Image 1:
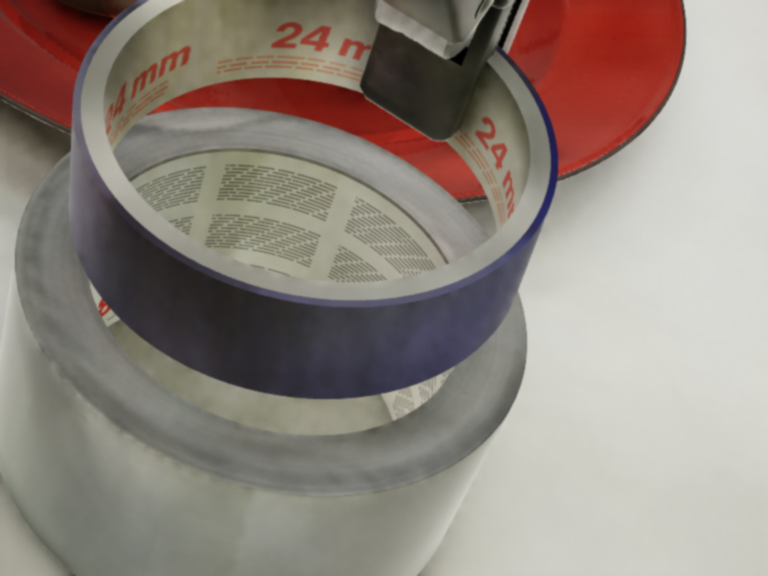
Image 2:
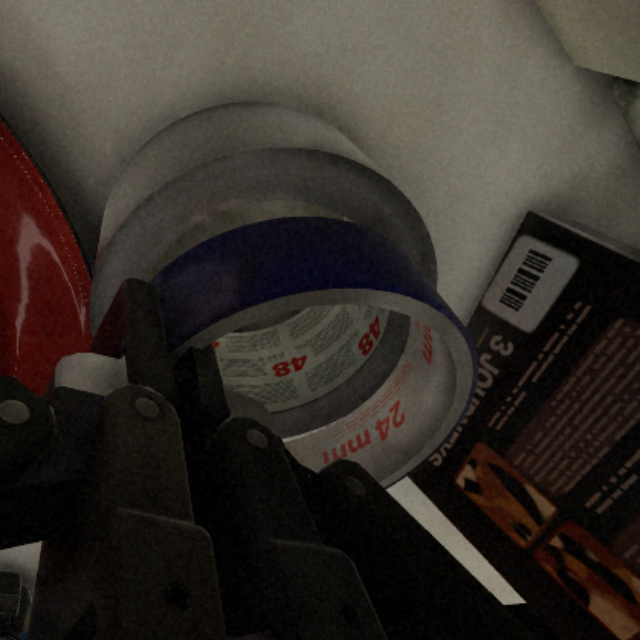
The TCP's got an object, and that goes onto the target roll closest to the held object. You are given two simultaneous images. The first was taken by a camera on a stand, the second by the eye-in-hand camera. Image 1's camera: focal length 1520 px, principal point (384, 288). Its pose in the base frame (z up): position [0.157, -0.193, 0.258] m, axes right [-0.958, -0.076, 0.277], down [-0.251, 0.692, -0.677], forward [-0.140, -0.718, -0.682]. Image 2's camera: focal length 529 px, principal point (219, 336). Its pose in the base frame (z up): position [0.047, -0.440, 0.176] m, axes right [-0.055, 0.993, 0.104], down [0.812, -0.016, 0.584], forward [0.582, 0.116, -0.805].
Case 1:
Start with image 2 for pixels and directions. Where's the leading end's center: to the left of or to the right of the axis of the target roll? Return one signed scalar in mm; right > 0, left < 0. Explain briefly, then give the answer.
Leading end at (274, 359), target roll at (266, 322)
Gap along the axis ≈ 17.2 mm
Pushed straight on, it lands at (263, 324)
Its miss has a component of 3.4 px left
Scale that way ≈ 3.37 px/mm
Offset = 3.4 / 3.37 = 1.0 mm
Answer: -1.0
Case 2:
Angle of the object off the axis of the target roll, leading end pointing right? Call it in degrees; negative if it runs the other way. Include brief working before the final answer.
Leading end at (274, 359)
20 mm back along its center line: (294, 416)
If it were straight, that would be at (289, 411)
The difference has a component of 3.0 px right
At about 4.13 px/mm, that's 3.0 / 4.13 = 0.7 mm
Its tail end leans asin(0.7 / 20) = 2° that way, so its leading end points left
Answer: -2
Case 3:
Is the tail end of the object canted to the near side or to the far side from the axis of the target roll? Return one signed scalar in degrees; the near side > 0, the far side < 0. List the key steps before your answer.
If it were straight, the object would be seen about 40° from end-on
It's seen about 47° from end-on
Its tail end leans 47 - 40 = 7° to the far side, so its leading end points to the near side
Answer: -7
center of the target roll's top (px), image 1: (282, 279)
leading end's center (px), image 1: (301, 214)
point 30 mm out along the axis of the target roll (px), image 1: (320, 168)
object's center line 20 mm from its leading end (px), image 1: (317, 138)
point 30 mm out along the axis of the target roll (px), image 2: (287, 389)
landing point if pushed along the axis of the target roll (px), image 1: (280, 276)
